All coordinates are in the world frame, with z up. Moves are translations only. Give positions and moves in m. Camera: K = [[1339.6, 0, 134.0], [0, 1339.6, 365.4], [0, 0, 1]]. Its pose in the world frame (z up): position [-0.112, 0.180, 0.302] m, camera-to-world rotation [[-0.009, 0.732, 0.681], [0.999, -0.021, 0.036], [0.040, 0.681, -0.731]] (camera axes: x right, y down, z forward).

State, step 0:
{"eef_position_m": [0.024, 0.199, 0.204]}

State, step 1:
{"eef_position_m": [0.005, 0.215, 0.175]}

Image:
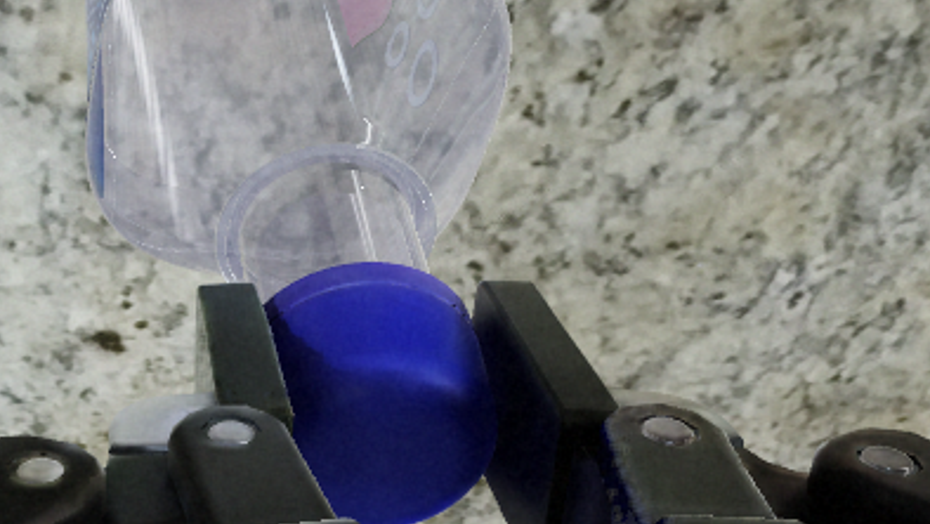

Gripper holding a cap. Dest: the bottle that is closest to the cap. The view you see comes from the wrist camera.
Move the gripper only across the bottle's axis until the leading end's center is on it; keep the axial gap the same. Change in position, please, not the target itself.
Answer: [0.002, 0.000, 0.000]

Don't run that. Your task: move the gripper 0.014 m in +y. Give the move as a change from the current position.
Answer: [0.000, 0.014, 0.000]

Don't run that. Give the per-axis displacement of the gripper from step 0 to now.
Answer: [-0.019, 0.016, -0.029]
